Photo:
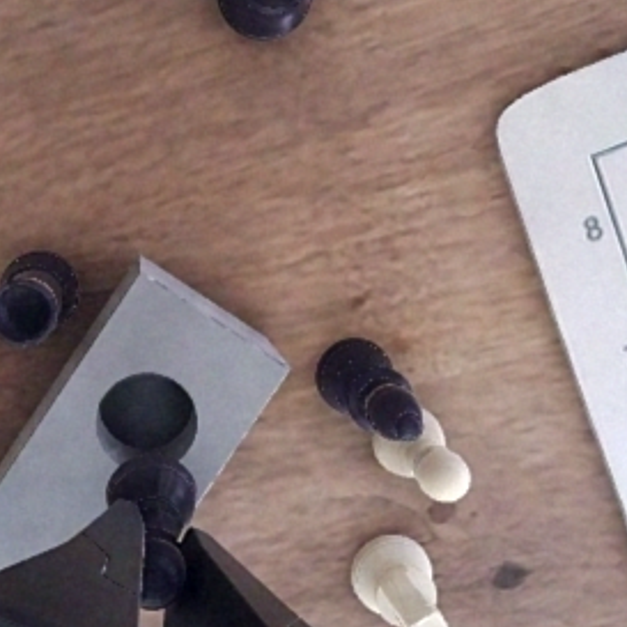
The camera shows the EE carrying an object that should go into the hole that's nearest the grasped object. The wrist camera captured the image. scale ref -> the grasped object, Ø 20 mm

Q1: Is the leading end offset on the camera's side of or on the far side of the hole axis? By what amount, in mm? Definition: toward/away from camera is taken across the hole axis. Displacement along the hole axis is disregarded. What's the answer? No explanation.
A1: far side, 11.1 mm

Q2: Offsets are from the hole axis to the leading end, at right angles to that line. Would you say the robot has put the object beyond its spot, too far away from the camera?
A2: Yes

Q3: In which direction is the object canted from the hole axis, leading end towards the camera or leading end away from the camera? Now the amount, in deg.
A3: towards, 9°

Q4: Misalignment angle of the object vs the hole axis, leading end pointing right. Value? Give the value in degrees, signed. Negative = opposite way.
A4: +1

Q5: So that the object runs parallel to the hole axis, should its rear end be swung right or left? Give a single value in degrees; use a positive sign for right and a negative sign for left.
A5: +1
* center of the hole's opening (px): x=146, y=422
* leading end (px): x=151, y=494
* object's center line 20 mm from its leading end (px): x=152, y=554
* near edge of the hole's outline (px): x=144, y=372
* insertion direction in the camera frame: [-0.04, -0.08, 1.00]
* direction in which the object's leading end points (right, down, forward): [-0.02, -0.24, 0.97]
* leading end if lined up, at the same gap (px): x=147, y=445
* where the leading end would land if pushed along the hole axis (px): x=150, y=468
